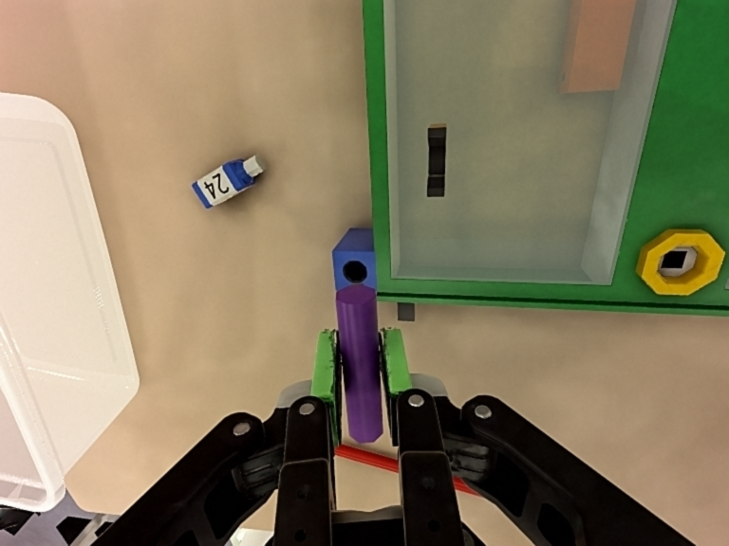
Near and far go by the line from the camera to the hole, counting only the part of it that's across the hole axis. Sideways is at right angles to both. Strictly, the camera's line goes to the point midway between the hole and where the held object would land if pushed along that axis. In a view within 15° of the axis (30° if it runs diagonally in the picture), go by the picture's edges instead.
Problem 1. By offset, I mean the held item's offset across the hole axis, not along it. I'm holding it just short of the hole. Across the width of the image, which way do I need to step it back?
To the left.

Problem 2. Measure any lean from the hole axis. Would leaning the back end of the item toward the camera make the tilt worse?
Yes

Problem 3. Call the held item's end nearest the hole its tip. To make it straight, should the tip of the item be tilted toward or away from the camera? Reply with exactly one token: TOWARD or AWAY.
TOWARD

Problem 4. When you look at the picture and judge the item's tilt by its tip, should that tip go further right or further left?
The tip should go further right.
